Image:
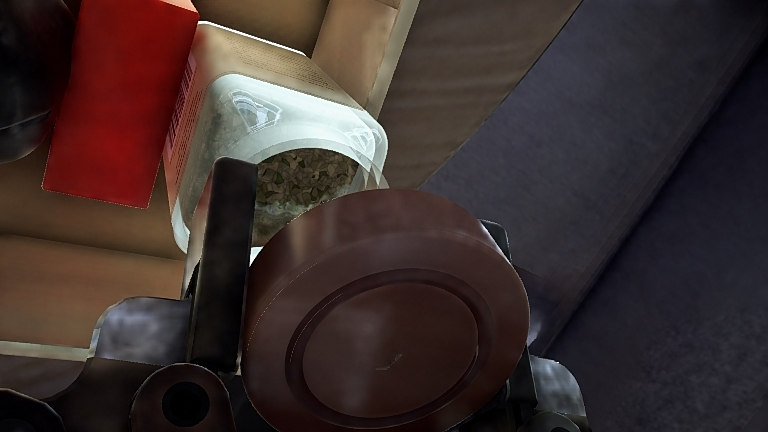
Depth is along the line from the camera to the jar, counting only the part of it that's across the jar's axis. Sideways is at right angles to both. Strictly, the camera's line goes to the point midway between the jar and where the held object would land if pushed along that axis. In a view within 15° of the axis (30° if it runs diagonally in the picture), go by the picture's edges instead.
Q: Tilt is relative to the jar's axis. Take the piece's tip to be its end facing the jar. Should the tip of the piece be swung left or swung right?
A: It should be swung left.

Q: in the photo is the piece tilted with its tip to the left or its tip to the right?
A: right

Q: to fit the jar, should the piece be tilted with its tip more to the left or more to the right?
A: left

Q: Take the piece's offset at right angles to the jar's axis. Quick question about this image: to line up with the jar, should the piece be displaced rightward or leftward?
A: It should be displaced leftward.

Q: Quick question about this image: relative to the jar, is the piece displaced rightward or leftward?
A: It's displaced rightward.

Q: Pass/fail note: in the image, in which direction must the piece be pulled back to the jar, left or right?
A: Left

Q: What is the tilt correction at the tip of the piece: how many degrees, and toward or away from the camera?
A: 3° away from the camera
